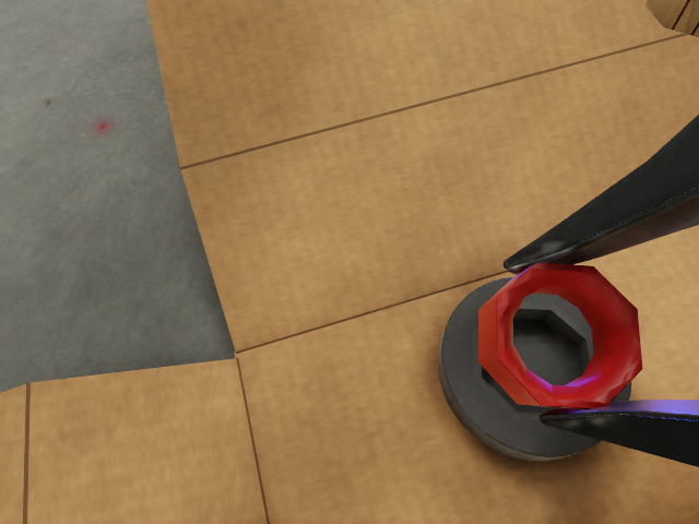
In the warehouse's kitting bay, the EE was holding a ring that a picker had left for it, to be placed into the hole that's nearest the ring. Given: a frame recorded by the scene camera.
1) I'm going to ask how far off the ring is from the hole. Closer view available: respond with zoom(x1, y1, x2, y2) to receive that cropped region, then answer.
zoom(350, 170, 680, 500)
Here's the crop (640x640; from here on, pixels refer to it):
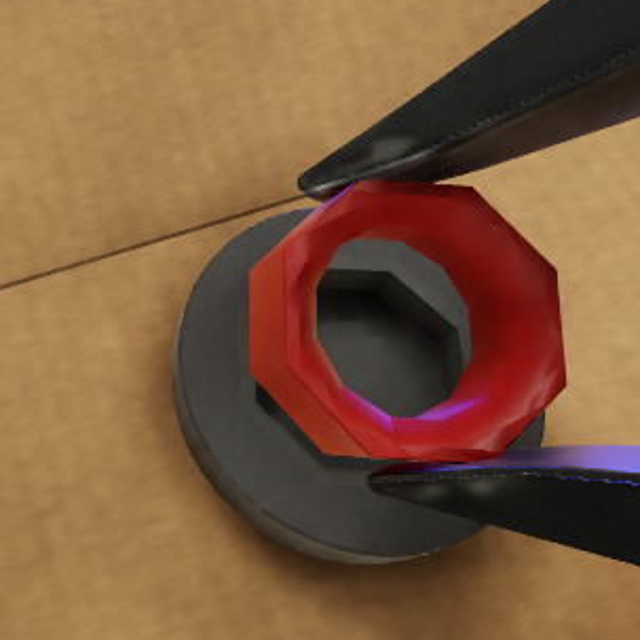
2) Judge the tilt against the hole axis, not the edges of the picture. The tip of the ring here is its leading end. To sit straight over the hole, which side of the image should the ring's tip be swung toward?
Right
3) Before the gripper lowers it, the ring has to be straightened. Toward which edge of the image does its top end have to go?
Left
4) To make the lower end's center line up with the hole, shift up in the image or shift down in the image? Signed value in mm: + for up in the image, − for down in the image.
+4
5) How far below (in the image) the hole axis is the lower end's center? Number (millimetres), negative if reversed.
+4
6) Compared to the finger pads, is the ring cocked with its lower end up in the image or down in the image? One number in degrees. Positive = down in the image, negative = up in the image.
0.0
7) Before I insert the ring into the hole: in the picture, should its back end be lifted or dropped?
Lifted
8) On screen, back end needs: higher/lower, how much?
Higher, 12.4°
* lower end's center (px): (371, 329)
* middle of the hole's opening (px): (358, 364)
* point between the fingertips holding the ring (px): (342, 332)
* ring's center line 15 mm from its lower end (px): (423, 316)
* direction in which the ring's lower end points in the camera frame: [-0.01, 0.26, 0.97]
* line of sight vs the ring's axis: 22.8°
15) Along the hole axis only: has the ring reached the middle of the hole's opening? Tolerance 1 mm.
no
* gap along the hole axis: 31 mm
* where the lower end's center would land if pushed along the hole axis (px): (313, 391)
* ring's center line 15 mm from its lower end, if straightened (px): (410, 288)
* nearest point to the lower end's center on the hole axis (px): (426, 297)
